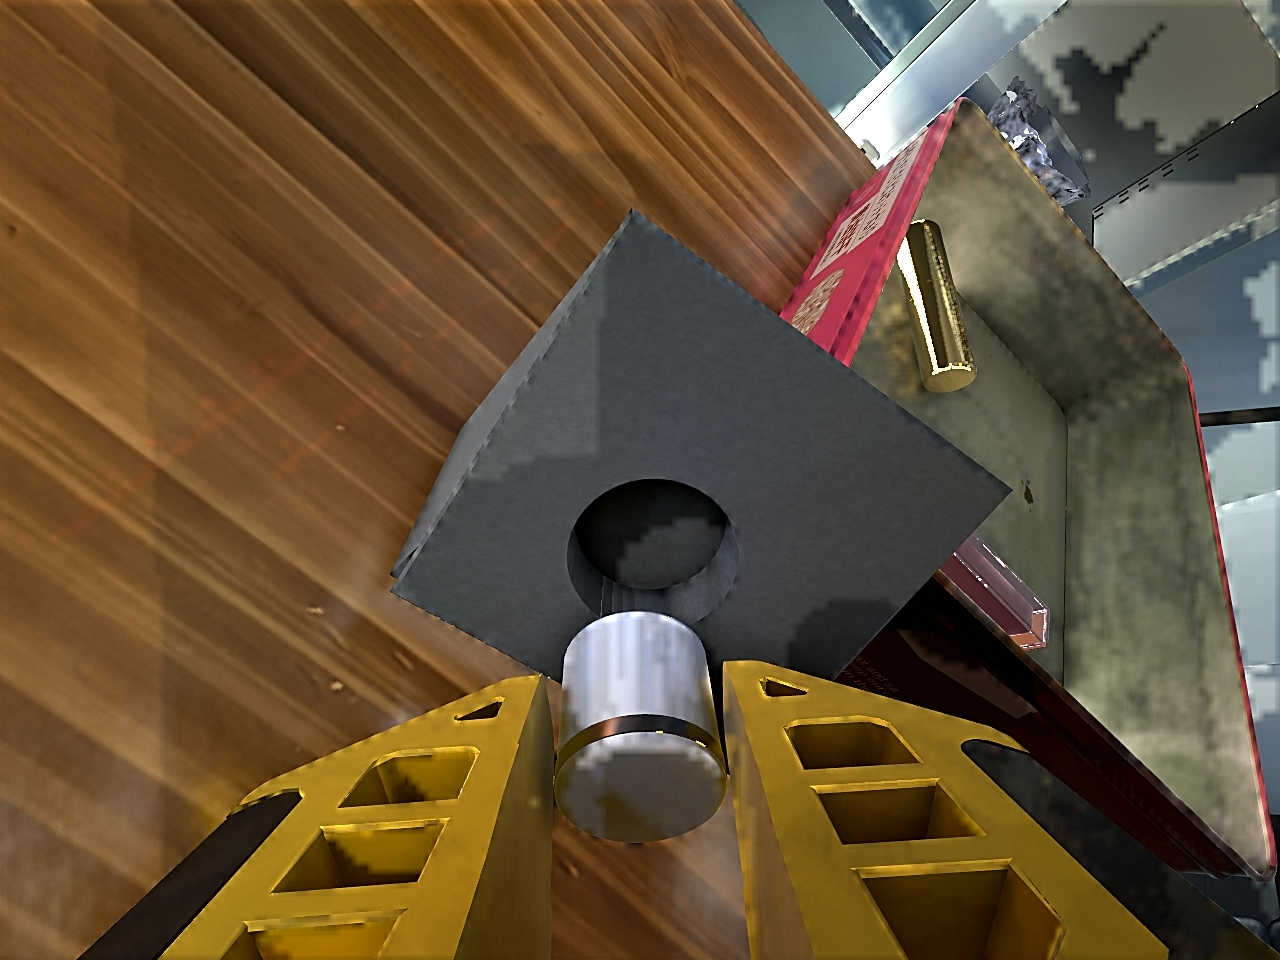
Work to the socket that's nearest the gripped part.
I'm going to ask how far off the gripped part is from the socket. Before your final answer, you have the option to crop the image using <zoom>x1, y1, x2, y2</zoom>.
<zoom>340, 420, 820, 900</zoom>
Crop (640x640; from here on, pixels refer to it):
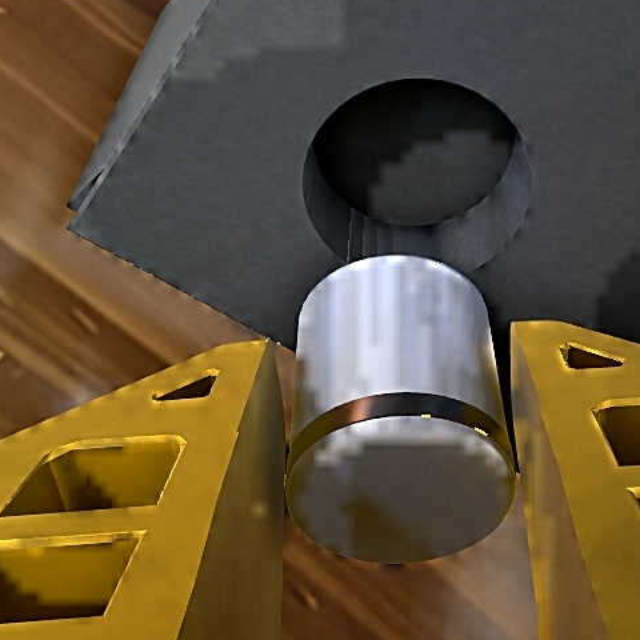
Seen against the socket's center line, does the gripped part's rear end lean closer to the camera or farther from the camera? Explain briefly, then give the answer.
If it were straight, the gripped part would be seen about 36° from end-on
It's seen about 48° from end-on
Its rear end leans 48 - 36 = 12° farther from the camera, so its leading end points closer to the camera
=> farther
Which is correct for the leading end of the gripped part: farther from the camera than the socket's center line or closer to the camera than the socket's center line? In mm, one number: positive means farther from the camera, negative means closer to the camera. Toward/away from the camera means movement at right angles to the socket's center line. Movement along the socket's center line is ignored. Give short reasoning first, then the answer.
Leading end at (393, 321), socket at (417, 185)
Gap along the axis ≈ 2.7 mm
Pushed straight in, it lands at (393, 307)
Its miss has a component of 120.3 px farther from the camera
Scale that way ≈ 7.6 px/mm
Offset = 120.3 / 7.6 = 15.8 mm
=> 15.8
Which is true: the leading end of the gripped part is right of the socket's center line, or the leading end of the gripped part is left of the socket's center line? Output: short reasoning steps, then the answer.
Leading end at (393, 321), socket at (417, 185)
Gap along the axis ≈ 2.7 mm
Pushed straight in, it lands at (393, 307)
Its miss has a component of 28.7 px left
Scale that way ≈ 8.74 px/mm
Offset = 28.7 / 8.74 = 3.3 mm
=> left
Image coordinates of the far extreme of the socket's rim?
(420, 283)
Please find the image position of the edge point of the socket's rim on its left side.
(302, 190)
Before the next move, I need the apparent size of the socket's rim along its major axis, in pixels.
229 px
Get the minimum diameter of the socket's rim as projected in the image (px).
204 px
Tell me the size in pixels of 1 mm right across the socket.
9.0
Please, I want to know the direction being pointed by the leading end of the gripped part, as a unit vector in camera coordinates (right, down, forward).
[-0.04, -0.53, 0.84]
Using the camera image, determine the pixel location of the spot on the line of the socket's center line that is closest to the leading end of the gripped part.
(418, 197)
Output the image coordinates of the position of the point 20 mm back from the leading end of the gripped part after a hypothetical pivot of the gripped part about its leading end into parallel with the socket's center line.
(395, 451)
